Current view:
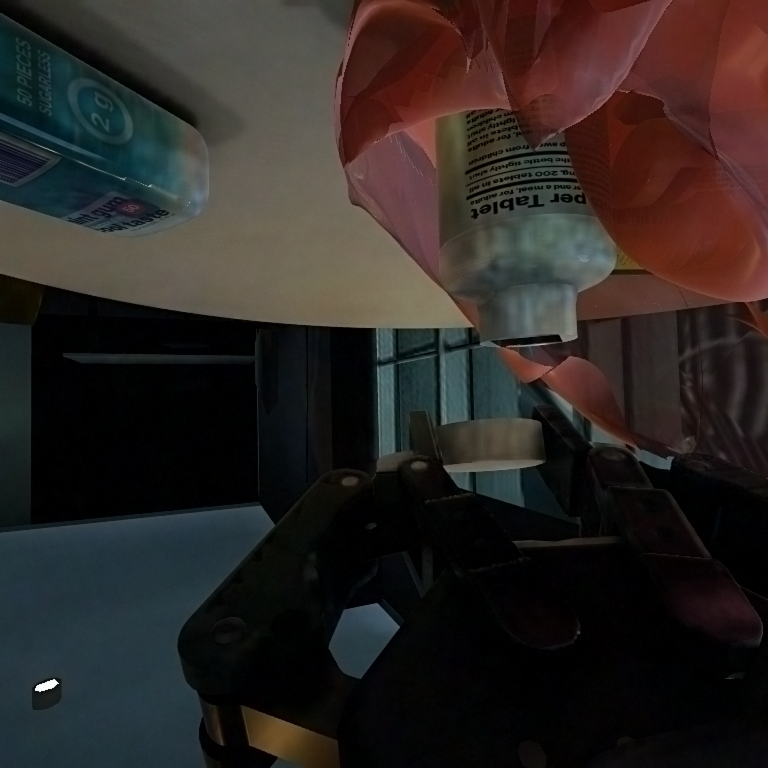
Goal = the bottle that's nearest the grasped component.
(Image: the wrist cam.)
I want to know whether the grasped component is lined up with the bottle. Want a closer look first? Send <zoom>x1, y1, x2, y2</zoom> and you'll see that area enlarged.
<zoom>280, 230, 580, 530</zoom>
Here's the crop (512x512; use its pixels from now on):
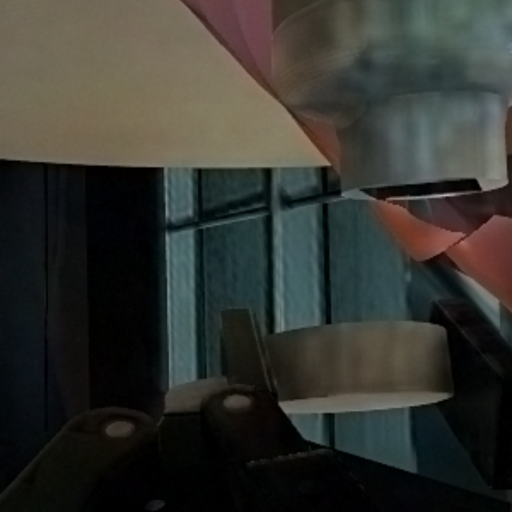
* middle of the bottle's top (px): (422,190)
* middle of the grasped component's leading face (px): (345,340)
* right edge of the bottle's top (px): (508,184)
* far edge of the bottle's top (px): (418,198)
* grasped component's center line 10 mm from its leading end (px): (350,389)
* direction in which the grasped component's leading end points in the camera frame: [-0.05, -0.96, 0.27]
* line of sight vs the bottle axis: 83.3°
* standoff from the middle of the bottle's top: 29 mm
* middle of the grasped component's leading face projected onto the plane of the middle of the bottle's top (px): (339,198)
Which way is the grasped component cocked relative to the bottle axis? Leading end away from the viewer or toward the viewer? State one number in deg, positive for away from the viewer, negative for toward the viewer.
12.4
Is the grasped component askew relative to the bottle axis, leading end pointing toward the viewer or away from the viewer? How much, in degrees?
away, 12.4°
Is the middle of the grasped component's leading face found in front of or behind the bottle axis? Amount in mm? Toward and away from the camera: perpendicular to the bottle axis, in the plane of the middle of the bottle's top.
Can't tell exactly from this view: probably between 3 mm behind and 14 mm behind. I'd look again from closer, or from another side.
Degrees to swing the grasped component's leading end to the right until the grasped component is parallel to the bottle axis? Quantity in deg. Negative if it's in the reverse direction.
3.8
